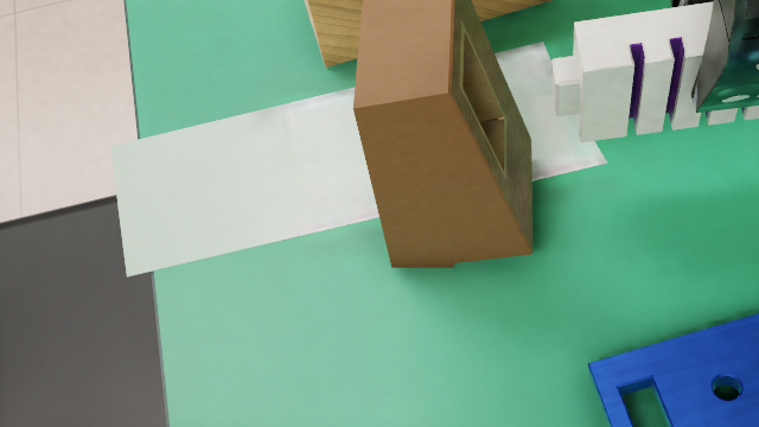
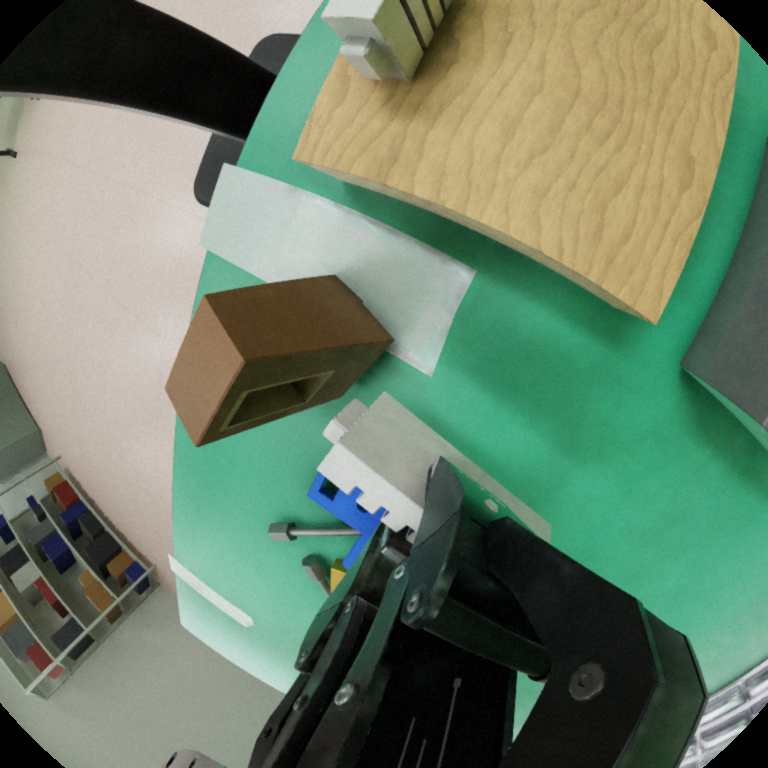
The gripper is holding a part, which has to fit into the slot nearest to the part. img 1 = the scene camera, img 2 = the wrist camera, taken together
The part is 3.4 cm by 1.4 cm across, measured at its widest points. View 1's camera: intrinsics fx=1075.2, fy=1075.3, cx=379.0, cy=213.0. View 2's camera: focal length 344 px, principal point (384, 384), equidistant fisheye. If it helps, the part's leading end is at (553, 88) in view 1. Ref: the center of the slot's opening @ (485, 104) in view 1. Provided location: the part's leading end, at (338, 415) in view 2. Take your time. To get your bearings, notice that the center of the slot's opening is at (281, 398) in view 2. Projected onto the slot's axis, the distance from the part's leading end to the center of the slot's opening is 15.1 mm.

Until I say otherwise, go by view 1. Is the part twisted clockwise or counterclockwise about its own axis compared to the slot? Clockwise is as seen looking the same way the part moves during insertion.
Counterclockwise
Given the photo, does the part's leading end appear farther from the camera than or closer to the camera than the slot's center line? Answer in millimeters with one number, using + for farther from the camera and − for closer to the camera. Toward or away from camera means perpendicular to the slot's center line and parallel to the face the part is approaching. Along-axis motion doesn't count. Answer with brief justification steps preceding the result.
View 1: leading end at (553, 88), slot at (485, 104)
View 2: leading end at (338, 415), slot at (281, 398)
Let g be the gap along the axis, d the offset away from view 1's camera, and s the offset downward in view 1
s ≈ -1.1 mm
In view 1 it looks 17.2 mm out along the axis: 0.97 g + 0.22 d = 17.2
In view 2 it looks 11.3 mm across the axis (right is positive): 0.98 d - 0.18 s = 11.3
Solving: g = 15.2 mm, d = 11.3 mm
=> 11.3
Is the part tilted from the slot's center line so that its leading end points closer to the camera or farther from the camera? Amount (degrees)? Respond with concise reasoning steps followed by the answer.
If it were straight, the part would be seen about 81° from end-on
It's seen about 94° from end-on
Its tail end leans 94 - 81 = 13° farther from the camera, so its leading end points closer to the camera
=> Closer, 13 degrees
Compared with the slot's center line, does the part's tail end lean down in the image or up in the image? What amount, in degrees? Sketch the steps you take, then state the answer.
Leading end at (553, 88)
30 mm back along its center line: (676, 71)
If it were straight, that would be at (678, 68)
The difference has a component of 2.5 px down in the image
At about 4.17 px/mm, that's 2.5 / 4.17 = 0.6 mm
Its tail end leans asin(0.6 / 30) = 1° that way, so its leading end points up in the image
=> Down, 1 degree
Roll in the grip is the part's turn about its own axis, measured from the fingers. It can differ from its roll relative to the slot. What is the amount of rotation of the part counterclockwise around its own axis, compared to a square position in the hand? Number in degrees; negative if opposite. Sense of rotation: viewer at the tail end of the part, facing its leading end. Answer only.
8
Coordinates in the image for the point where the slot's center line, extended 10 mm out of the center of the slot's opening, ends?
(525, 97)
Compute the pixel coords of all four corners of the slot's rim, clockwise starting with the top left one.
(464, 30), (504, 117), (504, 171), (462, 88)
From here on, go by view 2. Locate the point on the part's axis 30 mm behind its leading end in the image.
(414, 476)
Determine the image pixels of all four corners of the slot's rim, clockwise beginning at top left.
(248, 392), (329, 373), (305, 402), (226, 427)
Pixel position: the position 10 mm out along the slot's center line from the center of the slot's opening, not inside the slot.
(299, 423)
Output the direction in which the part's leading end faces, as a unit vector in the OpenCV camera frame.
[-0.78, -0.63, 0.06]
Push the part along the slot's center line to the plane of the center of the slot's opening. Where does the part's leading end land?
(310, 378)
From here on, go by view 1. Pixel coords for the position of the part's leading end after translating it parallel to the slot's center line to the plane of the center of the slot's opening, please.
(494, 98)
